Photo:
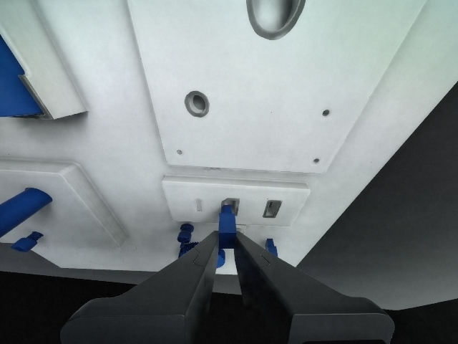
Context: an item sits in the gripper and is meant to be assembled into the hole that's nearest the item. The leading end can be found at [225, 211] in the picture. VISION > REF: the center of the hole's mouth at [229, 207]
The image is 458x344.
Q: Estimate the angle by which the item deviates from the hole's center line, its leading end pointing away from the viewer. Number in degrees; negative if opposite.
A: +2
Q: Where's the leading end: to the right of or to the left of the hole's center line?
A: left
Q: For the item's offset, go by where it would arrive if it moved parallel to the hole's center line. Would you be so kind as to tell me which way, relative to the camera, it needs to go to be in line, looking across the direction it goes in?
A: Toward the camera
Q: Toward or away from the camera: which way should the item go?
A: Toward the camera
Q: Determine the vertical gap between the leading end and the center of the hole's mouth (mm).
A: 1.5 mm
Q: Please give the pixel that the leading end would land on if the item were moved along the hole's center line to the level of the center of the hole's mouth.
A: [226, 210]
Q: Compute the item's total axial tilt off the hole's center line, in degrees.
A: 4°
